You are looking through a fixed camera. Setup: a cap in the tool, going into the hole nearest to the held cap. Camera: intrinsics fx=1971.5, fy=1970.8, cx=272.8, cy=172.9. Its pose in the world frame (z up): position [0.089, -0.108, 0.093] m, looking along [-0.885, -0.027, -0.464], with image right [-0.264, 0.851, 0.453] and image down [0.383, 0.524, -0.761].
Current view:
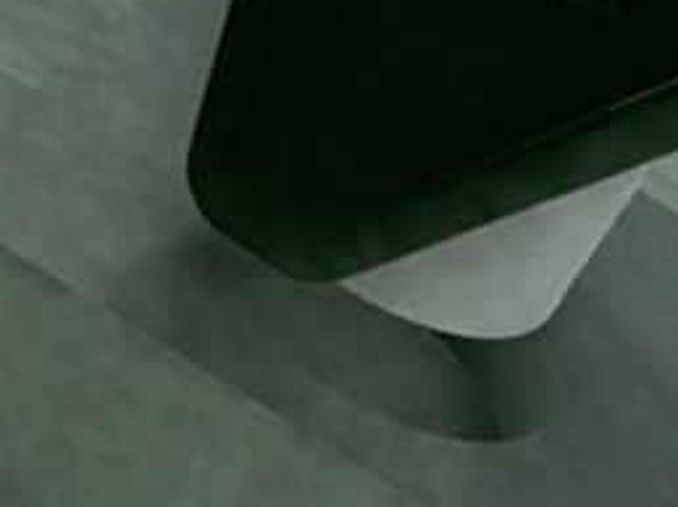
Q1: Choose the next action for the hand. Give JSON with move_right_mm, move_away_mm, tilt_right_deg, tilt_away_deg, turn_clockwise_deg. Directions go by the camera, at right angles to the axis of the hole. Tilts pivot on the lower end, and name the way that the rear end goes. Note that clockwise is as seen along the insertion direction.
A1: {"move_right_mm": 3.1, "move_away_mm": -7.6, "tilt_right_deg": 0, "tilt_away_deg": 1, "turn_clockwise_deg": 0}
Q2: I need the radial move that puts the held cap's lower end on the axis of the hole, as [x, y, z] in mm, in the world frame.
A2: [7.7, 2.8, 0.0]
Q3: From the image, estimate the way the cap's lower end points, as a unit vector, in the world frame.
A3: [-0.01, 0.00, -1.00]
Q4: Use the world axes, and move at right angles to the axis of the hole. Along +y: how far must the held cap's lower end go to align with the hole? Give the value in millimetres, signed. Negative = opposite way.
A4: 3
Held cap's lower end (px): [391, 204]
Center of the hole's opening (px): [385, 291]
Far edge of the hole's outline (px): [433, 213]
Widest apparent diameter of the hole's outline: 418 px
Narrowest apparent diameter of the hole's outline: 201 px
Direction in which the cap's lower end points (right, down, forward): [-0.45, 0.75, 0.48]
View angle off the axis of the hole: 61°
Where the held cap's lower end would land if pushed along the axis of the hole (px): [375, 229]
